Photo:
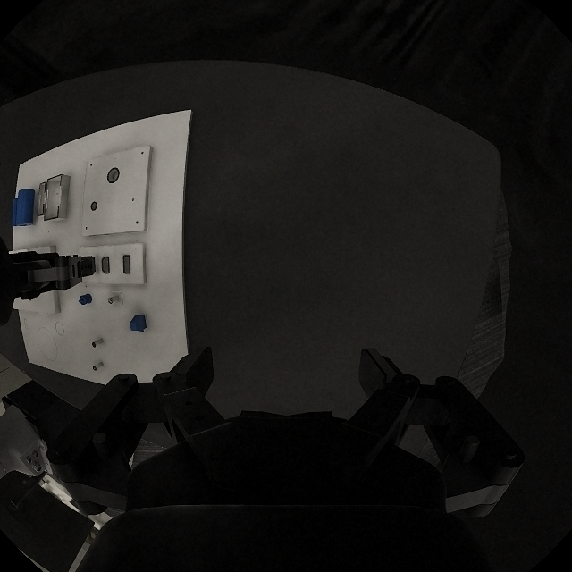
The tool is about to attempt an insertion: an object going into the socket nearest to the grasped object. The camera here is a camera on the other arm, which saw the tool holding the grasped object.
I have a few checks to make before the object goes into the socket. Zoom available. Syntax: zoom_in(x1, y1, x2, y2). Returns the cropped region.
zoom_in(50, 220, 150, 320)
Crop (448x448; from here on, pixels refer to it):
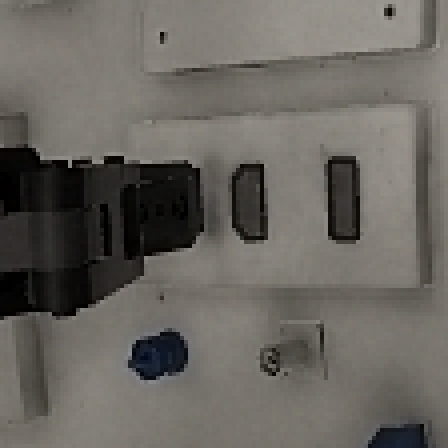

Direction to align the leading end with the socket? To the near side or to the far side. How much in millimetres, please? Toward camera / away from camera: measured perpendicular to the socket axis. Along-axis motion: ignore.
5.1 mm to the far side
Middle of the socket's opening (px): (248, 202)
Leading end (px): (192, 199)
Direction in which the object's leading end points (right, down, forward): [0.00, -0.16, 0.99]
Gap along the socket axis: 31.1 mm
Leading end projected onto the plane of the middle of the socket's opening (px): (260, 192)
